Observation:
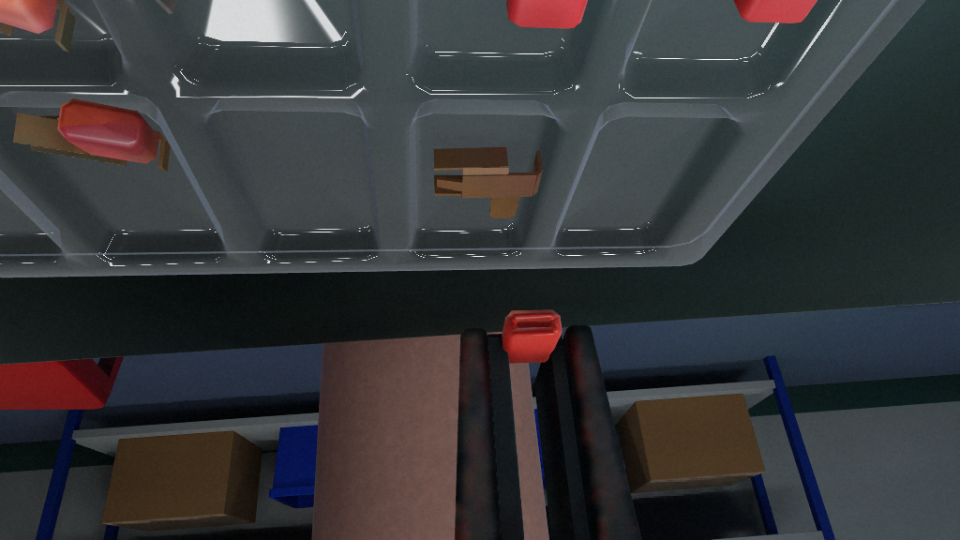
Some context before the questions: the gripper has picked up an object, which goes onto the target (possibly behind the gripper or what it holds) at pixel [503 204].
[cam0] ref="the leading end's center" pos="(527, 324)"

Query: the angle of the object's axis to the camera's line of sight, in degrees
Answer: 67
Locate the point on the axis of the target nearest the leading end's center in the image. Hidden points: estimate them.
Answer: (515, 308)
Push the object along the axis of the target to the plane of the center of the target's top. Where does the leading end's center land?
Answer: (515, 224)
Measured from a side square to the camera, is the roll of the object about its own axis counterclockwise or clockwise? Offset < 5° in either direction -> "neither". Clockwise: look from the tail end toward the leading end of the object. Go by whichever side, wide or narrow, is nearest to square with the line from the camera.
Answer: clockwise
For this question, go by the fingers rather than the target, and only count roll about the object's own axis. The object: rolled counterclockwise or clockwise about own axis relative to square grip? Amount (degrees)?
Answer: 1° clockwise
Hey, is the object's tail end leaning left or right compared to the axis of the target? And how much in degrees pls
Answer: 1° left
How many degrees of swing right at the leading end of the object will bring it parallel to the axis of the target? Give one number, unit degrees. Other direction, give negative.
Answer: -1
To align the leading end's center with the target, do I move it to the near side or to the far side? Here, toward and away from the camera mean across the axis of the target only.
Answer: near side
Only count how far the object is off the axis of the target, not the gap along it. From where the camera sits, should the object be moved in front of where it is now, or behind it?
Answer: in front
